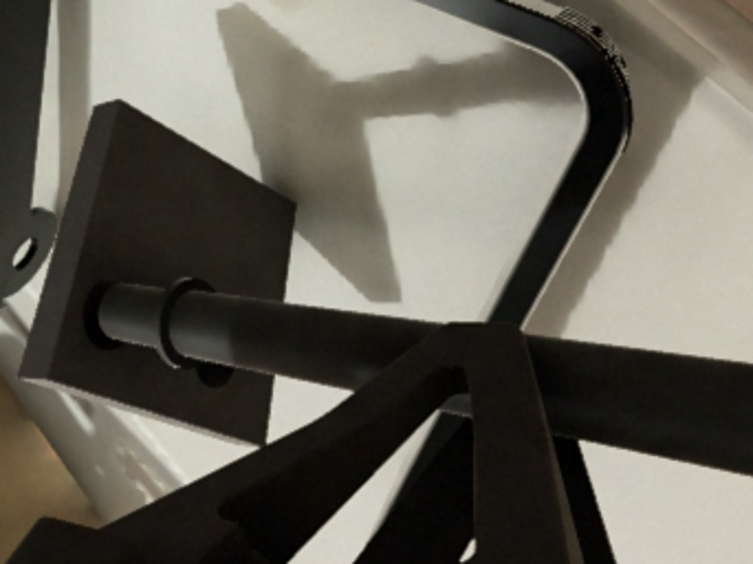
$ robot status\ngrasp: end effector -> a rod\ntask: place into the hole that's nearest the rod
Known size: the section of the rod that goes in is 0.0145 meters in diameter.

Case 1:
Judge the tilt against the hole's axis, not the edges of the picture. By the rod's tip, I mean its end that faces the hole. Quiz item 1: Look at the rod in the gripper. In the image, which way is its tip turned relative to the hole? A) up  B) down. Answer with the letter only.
A
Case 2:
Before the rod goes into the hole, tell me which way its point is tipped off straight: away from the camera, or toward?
Away
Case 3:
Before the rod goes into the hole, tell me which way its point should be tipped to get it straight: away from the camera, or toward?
Toward
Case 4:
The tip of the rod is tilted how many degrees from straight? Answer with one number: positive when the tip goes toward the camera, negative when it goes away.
-2°
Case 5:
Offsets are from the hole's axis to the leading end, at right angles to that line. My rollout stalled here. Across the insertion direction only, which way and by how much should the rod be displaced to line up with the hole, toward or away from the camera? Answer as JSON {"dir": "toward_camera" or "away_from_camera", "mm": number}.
{"dir": "away_from_camera", "mm": 1.4}
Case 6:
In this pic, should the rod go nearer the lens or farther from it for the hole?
Farther
